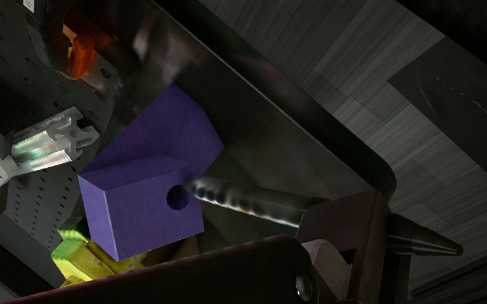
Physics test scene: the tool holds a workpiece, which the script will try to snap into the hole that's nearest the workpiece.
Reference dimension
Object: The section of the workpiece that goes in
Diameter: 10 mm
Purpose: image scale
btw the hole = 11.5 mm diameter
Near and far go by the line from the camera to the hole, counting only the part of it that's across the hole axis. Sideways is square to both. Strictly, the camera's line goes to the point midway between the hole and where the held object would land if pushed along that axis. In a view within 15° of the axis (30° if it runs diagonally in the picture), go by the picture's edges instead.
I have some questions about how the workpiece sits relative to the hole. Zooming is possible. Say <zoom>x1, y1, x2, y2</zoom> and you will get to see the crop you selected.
<zoom>140, 130, 240, 230</zoom>
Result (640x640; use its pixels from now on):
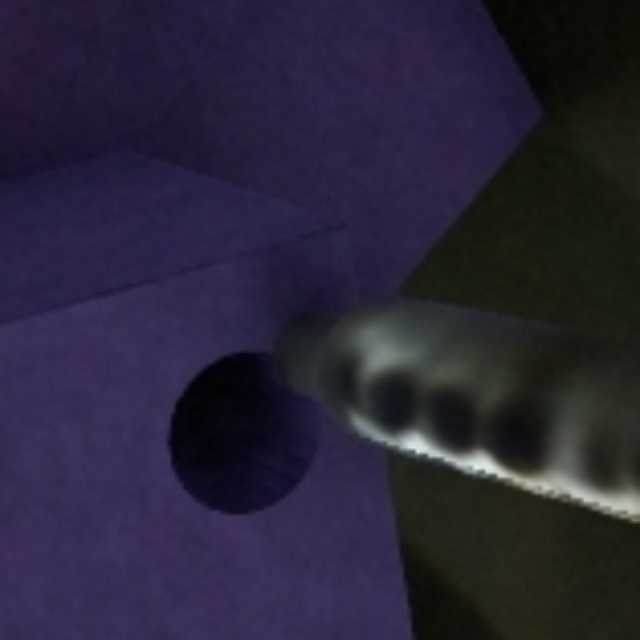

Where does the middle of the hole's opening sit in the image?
[245, 432]

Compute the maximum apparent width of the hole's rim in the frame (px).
169

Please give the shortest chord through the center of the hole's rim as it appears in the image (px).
148

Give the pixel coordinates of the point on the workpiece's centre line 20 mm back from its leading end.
[432, 381]

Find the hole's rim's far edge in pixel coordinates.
[313, 461]

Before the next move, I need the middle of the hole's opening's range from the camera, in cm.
23.6 cm

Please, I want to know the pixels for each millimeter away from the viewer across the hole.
12.8

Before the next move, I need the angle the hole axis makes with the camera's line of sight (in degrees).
29

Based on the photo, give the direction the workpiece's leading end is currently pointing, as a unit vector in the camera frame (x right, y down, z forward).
[-0.47, -0.04, 0.88]

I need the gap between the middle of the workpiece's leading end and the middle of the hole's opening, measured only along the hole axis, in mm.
1.6

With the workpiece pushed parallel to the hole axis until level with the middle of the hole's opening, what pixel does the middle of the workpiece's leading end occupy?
[302, 348]

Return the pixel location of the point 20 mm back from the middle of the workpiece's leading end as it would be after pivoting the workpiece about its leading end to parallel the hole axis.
[454, 411]

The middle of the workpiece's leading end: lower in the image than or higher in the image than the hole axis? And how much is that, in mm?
6.9 mm higher

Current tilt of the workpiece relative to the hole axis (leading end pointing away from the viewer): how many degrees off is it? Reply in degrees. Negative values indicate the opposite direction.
7

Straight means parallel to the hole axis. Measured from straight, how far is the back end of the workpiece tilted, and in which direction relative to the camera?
7°, toward the camera

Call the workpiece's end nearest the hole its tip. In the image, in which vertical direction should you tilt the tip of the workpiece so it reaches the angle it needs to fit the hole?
Up

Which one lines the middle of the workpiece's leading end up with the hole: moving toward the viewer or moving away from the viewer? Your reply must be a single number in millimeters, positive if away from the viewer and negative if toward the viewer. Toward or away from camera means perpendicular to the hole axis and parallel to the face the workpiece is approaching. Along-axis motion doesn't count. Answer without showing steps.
-1.3

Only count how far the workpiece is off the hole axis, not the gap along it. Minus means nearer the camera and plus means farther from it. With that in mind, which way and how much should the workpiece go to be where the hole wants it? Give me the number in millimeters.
-1.3 mm
